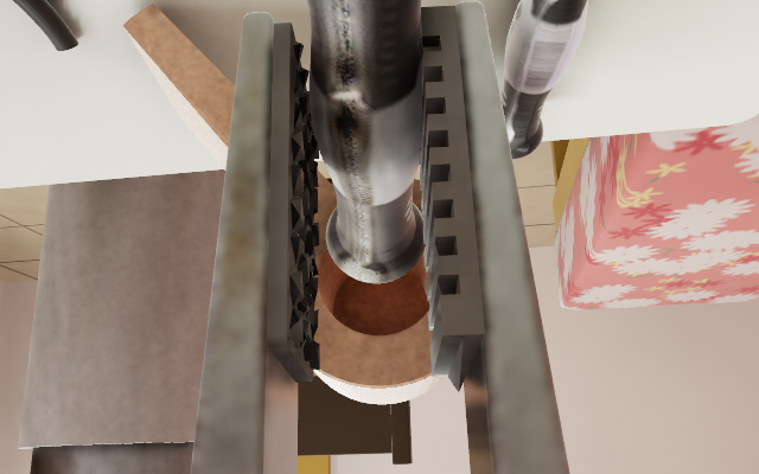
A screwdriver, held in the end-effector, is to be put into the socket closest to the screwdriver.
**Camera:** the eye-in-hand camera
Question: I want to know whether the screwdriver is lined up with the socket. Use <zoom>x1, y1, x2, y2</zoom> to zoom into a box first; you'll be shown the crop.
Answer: <zoom>140, 10, 600, 470</zoom>
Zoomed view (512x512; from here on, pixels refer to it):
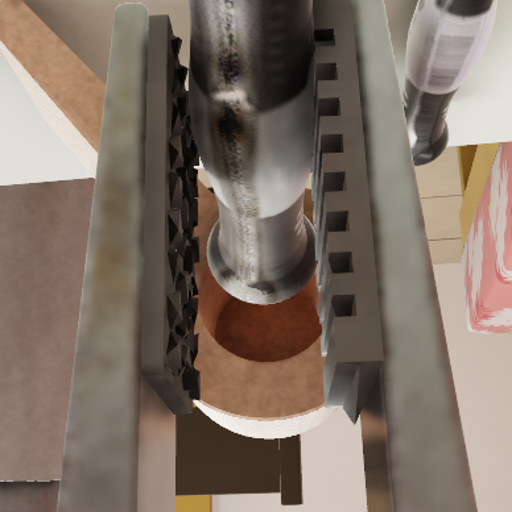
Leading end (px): (263, 255)
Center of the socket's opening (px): (265, 294)
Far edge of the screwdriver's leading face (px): (260, 206)
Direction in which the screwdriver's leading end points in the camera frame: [0.02, 0.36, 0.93]
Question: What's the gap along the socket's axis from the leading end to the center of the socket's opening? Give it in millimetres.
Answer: Hard to tell from nearly end-on: about 0 to 9 mm. A side view would settle it.
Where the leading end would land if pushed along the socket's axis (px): (263, 256)
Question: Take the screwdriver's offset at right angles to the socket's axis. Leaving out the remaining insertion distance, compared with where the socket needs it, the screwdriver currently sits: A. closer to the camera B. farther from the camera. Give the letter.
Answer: B
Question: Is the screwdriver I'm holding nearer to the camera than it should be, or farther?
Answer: It's farther than it should be.
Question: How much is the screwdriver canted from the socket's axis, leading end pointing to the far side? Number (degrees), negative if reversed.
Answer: -4
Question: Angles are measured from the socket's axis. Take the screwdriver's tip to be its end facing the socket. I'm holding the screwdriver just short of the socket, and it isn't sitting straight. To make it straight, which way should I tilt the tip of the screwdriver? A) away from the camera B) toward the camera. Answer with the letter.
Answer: A
